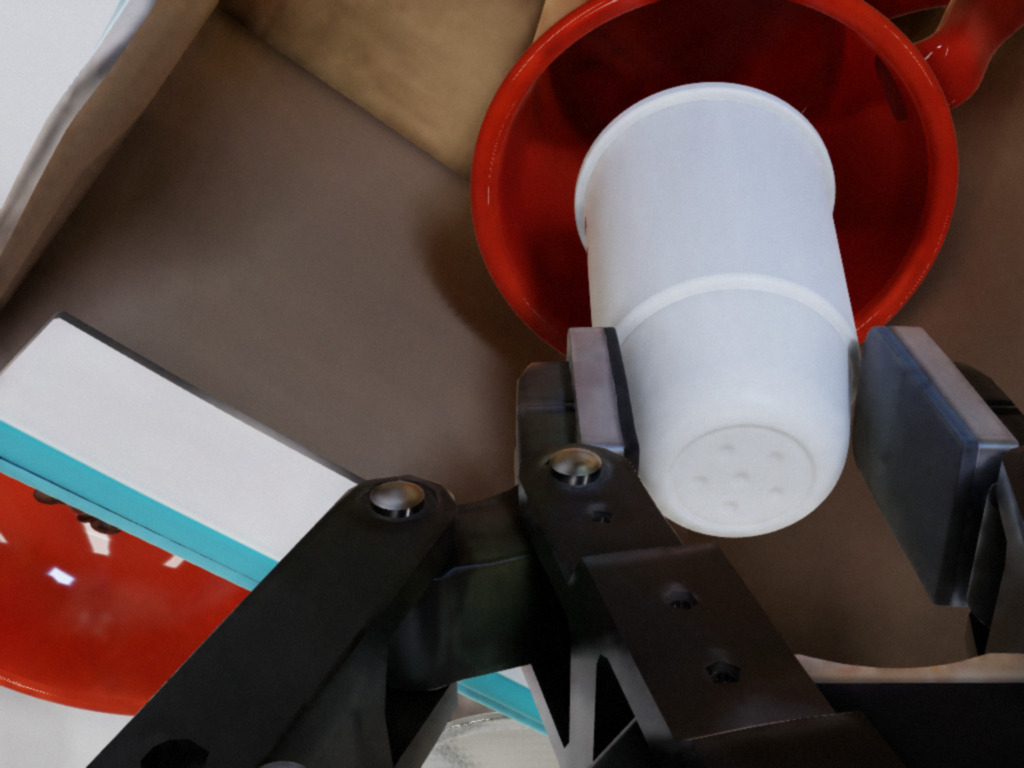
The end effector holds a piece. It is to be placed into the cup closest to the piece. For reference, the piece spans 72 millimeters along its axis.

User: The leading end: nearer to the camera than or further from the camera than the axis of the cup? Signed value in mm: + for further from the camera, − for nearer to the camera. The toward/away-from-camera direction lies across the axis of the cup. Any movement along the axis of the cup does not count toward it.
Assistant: -7

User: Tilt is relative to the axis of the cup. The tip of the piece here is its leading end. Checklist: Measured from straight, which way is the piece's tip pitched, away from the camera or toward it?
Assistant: The tip is pitched 2° toward the camera.

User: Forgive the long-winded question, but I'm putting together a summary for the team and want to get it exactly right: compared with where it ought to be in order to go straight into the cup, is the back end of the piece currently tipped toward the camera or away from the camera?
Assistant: Away

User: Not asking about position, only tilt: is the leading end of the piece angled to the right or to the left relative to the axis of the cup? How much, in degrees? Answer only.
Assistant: 1° left

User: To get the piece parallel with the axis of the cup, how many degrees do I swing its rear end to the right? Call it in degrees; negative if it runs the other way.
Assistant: -1

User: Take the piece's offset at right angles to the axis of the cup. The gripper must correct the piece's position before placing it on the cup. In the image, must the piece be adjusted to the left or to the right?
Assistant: To the right

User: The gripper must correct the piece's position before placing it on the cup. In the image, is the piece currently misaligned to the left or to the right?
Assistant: To the left
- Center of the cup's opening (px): [708, 208]
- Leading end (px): [702, 196]
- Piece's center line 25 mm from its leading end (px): [712, 276]
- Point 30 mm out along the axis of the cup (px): [716, 297]
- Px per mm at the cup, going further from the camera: 4.7
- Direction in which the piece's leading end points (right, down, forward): [0.05, -0.64, 0.76]
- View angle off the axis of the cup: 30°
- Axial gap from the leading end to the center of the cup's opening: 9 mm
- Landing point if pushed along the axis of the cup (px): [700, 173]
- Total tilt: 3°
